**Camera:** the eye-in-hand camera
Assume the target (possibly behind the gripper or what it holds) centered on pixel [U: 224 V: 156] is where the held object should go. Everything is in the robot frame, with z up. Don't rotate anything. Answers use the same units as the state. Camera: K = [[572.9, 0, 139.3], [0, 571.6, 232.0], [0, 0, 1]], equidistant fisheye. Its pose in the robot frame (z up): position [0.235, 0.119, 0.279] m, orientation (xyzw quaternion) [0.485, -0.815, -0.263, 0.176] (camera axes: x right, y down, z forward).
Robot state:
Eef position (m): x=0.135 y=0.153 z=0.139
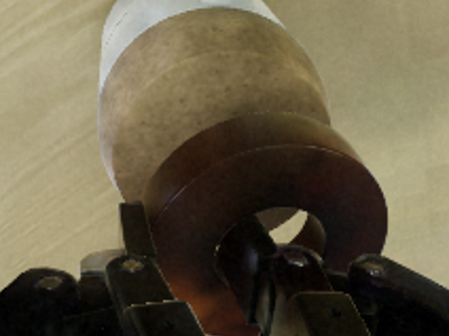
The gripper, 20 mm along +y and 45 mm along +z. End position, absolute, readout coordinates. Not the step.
x=0.135 y=0.173 z=0.184
